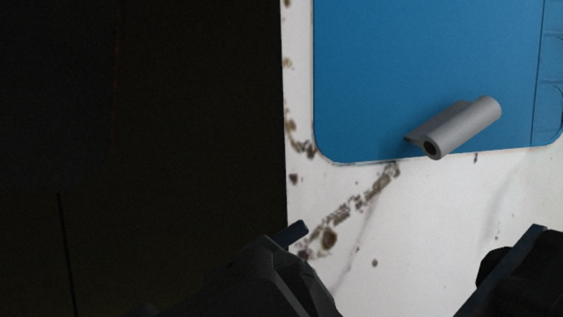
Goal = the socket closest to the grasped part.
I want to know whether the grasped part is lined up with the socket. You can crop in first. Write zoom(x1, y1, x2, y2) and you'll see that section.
zoom(240, 67, 490, 317)
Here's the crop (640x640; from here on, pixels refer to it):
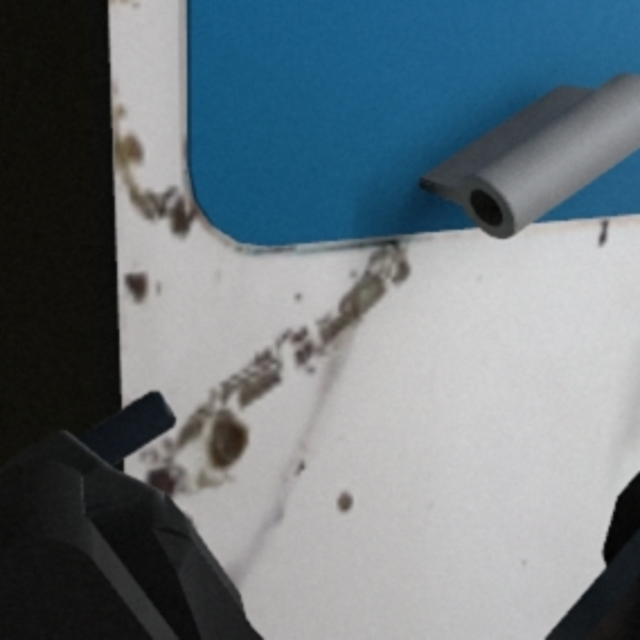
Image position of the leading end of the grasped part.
(167, 405)
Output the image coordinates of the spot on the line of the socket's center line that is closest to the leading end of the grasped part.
(173, 421)
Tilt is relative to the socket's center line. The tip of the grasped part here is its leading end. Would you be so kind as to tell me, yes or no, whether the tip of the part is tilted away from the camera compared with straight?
No
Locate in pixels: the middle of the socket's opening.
(486, 208)
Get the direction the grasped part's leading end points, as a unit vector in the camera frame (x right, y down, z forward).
[0.84, -0.54, -0.01]
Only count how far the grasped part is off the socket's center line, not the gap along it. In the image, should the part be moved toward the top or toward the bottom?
Bottom
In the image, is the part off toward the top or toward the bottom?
Top
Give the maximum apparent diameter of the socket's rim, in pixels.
44 px
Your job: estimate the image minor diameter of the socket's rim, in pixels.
23 px
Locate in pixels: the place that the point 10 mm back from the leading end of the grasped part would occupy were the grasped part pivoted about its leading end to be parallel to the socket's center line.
(127, 432)
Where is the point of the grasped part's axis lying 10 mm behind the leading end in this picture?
(126, 431)
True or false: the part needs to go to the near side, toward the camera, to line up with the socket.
False
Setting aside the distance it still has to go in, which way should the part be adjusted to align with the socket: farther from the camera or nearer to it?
Farther
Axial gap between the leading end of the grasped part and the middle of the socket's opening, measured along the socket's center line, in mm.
86 mm
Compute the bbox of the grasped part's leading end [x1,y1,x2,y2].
[156, 387, 179, 423]
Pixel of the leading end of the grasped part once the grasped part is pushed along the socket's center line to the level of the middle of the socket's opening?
(488, 187)
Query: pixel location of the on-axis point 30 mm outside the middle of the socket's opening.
(383, 278)
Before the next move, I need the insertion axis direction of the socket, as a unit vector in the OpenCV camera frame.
[0.83, -0.52, 0.20]
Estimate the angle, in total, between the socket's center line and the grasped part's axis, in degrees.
12 deg
